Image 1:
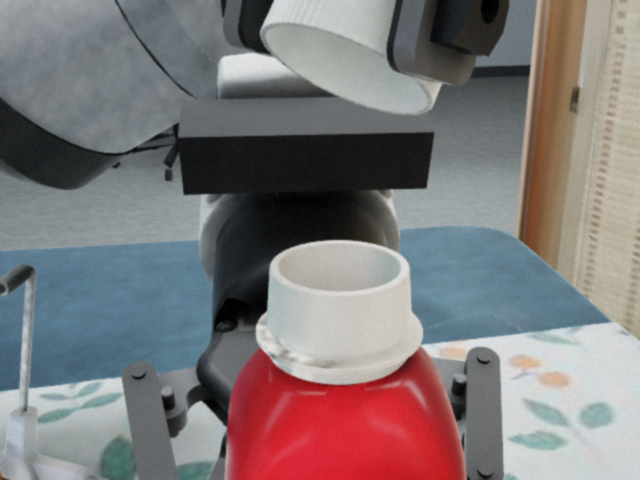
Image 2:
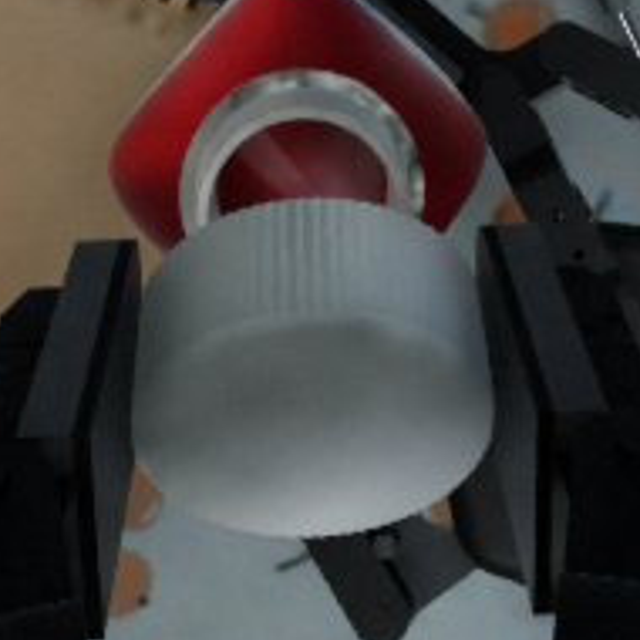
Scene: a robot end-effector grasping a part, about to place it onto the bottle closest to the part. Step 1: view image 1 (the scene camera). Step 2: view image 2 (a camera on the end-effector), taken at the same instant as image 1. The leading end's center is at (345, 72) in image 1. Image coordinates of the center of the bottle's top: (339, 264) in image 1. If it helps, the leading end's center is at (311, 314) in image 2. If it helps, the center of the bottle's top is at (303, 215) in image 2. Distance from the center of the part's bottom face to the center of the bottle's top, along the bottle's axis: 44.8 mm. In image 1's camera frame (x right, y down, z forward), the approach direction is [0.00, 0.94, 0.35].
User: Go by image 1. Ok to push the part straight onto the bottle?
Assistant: Not yet. Tilt the part's tail end 22 deg left and 28 deg to the near side, pivoting on its leading end. Then push it straight on.
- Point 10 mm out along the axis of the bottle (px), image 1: (339, 224)
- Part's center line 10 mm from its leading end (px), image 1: (363, 31)
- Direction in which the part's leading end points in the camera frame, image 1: [-0.39, 0.91, -0.10]
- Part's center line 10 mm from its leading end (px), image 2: (312, 387)
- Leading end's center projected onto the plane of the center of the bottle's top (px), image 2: (304, 226)
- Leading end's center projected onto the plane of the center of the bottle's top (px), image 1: (343, 262)
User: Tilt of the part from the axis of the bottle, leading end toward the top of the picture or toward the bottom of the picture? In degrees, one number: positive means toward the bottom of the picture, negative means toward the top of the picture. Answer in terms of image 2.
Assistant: -35
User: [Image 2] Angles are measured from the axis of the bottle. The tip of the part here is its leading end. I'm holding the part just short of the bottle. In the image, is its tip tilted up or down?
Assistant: Up
